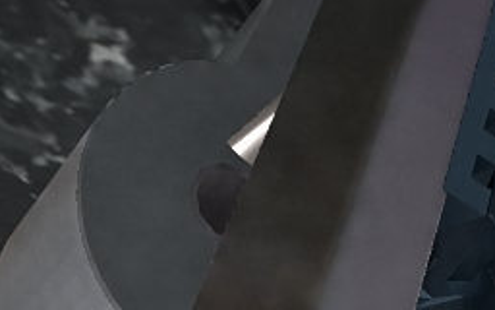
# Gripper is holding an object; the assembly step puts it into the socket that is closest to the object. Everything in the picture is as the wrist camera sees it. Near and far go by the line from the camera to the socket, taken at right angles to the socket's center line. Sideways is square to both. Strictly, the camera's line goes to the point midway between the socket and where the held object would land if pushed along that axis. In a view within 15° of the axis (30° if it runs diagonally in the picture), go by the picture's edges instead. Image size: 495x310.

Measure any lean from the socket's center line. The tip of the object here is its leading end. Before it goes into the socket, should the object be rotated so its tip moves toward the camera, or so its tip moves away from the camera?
It should be rotated so its tip moves away from the camera.

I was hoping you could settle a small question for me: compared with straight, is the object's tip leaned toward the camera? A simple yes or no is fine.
Yes

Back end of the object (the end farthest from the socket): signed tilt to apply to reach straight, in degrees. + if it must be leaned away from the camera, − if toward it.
-12°

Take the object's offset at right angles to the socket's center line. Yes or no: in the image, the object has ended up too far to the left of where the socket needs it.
Yes

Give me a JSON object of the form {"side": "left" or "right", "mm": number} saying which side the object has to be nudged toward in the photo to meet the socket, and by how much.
{"side": "right", "mm": 3.0}

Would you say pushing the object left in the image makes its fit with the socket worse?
Yes

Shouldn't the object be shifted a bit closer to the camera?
No
